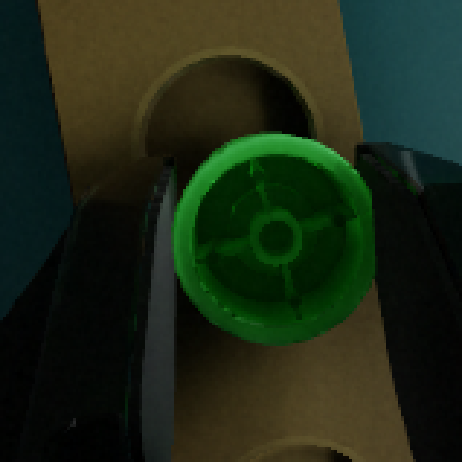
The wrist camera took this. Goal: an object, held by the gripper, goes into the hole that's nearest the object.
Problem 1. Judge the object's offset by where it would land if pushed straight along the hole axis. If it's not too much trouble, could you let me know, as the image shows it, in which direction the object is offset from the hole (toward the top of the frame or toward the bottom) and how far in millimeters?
Toward the bottom of the frame, 11.3 mm

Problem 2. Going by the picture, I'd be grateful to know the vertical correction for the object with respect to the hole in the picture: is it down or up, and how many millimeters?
Up, 11.3 mm

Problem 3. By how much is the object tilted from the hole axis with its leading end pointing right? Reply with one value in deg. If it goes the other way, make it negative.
0

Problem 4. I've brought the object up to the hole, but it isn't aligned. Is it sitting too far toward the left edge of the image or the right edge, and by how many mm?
The right edge, 6.1 mm

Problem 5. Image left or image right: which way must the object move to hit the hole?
Image left

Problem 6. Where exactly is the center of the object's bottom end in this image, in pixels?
(270, 223)

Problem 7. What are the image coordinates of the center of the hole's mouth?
(228, 144)

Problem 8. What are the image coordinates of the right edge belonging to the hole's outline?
(317, 144)

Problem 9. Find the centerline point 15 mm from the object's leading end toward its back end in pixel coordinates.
(276, 238)

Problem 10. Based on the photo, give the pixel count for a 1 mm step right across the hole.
6.6

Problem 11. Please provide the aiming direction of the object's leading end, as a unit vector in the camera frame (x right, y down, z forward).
[-0.03, 0.01, 1.00]

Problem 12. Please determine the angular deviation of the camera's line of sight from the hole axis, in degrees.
2°

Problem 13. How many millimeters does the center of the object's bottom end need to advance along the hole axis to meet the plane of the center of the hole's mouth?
Hard to tell from nearly end-on: roughly 0 to 11 mm. A look from the side would help.

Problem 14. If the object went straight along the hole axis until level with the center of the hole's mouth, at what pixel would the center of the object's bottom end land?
(268, 218)
